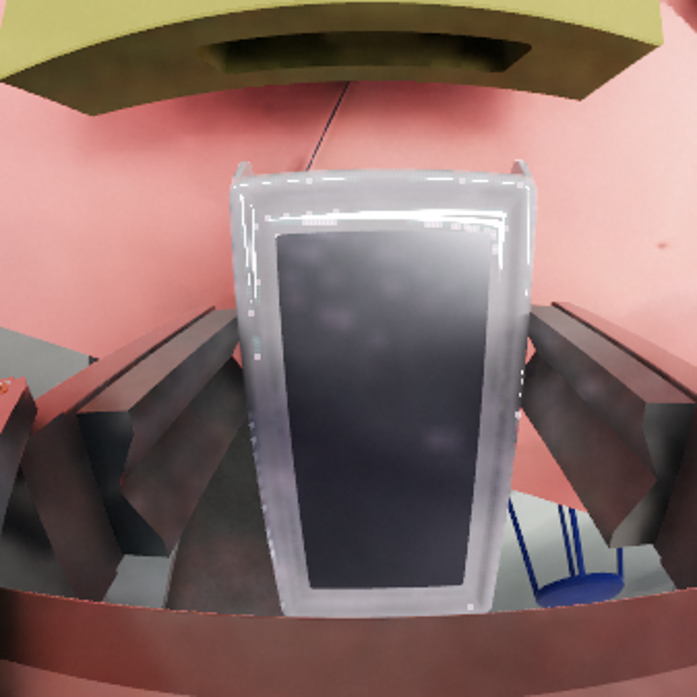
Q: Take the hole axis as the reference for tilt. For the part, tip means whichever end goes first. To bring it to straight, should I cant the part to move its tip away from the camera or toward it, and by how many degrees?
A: Tip away from the camera, 6°
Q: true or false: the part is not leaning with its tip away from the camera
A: true
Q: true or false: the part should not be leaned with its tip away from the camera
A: false
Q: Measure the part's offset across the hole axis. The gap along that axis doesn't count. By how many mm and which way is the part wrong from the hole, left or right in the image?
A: 4.6 mm right
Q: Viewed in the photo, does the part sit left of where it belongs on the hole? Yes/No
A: No
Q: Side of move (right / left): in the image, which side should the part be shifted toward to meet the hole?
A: Left
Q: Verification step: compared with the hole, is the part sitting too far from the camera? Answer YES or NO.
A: YES
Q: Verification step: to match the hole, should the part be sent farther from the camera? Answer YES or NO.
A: NO
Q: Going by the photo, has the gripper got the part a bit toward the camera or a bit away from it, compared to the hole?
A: A bit away from the camera, 8.3 mm.
